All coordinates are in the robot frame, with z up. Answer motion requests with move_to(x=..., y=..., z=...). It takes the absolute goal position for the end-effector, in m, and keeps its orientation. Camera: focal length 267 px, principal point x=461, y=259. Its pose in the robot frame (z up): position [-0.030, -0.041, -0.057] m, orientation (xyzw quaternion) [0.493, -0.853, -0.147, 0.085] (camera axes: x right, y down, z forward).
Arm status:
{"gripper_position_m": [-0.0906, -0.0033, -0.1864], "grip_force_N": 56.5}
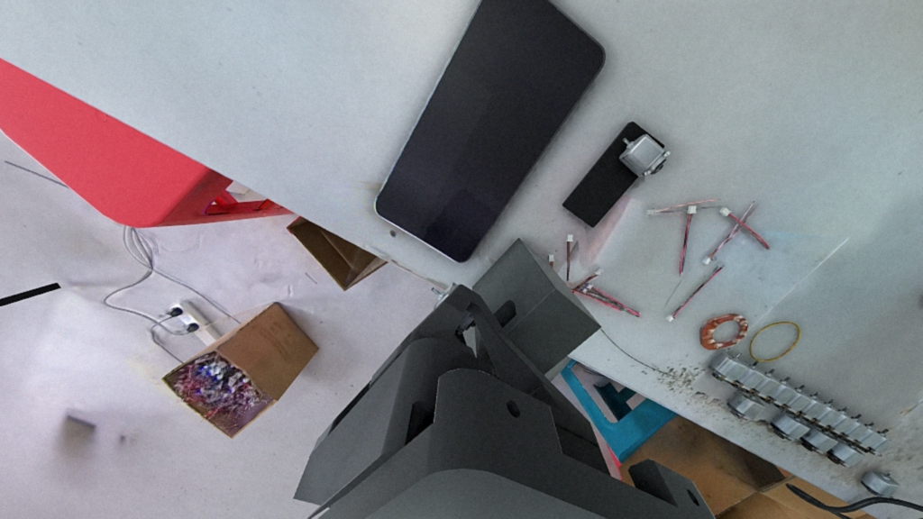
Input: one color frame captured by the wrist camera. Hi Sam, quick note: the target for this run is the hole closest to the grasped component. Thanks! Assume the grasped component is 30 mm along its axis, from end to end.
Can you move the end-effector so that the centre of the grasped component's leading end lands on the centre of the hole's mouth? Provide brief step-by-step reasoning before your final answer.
Now at [-0.0906, -0.0033, -0.1864]
Move by [-0.0065, -0.0117, -0.0033]
x: -0.0906 - 0.0065 = -0.0971
y: -0.0033 - 0.0117 = -0.0150
z: -0.1864 - 0.0033 = -0.1897
Answer: move_to(x=-0.0971, y=-0.0150, z=-0.1897)
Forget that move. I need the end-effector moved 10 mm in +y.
move_to(x=-0.0906, y=0.0067, z=-0.1864)
